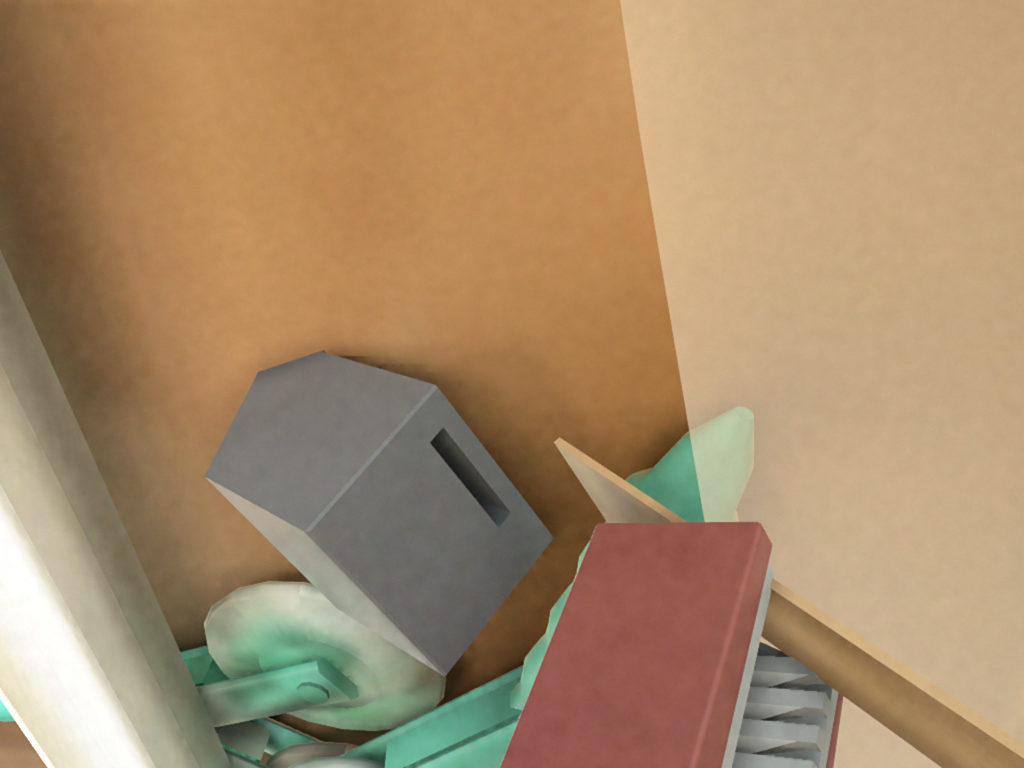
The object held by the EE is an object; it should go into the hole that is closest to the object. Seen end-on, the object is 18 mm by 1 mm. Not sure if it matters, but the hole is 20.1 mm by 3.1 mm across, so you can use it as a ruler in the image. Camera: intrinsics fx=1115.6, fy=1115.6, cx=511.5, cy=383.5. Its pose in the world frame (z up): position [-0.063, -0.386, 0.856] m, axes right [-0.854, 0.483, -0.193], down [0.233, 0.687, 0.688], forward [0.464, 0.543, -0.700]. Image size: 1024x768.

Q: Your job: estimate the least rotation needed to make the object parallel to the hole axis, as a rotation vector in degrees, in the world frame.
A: [2, -11, 2]
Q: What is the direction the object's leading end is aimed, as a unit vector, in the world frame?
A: [0.73, -0.05, -0.68]
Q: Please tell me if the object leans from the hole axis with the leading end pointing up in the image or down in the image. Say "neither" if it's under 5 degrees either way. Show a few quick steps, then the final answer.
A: Leading end at [585, 483]
50 mm back along its center line: [874, 684]
If it were straight, that would be at [921, 599]
The difference has a component of 95.9 px down in the image
At about 10.08 px/mm, that's 95.9 / 10.08 = 9.5 mm
Its back end leans asin(9.5 / 50) = 11° that way, so its leading end points up in the image
Answer: Up
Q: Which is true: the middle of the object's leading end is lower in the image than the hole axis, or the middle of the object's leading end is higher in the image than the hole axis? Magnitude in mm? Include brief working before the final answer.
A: Leading end at [585, 483], hole at [471, 479]
Gap along the axis ≈ 22.7 mm
Pushed straight in, it lands at [483, 447]
Its miss has a component of 33.2 px up in the image
Scale that way ≈ 6.69 px/mm
Offset = 33.2 / 6.69 = 5.0 mm
Answer: Higher, 5.0 mm
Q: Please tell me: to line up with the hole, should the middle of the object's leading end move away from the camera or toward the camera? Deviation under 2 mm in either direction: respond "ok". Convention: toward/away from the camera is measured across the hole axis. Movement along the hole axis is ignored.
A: ok
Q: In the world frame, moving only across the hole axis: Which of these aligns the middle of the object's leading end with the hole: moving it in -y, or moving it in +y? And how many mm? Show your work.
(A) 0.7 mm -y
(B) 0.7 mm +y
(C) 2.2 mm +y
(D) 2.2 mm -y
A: Move down in the image ≈ 5.0 mm, along [0.48, 0.44, 0.76]
Move away from the camera ≈ 0.0 mm, along [-0.23, 0.90, -0.37]
y: 5.0 × 0.44 + 0.0 × 0.9 = 2.2 mm
Answer: C
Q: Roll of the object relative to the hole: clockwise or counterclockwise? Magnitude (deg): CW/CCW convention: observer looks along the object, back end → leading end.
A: Clockwise, 1 degree
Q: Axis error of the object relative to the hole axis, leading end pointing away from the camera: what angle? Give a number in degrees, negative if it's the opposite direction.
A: 2
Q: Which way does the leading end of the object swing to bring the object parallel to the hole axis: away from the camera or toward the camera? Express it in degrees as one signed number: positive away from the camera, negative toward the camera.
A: -2
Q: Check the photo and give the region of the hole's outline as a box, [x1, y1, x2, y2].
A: [429, 427, 511, 527]
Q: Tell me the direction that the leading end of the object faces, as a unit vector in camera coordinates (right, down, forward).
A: [-0.52, -0.33, 0.79]
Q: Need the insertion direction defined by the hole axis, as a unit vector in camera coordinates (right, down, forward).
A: [-0.62, -0.17, 0.76]
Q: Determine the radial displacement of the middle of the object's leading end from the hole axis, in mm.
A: 5.0 mm
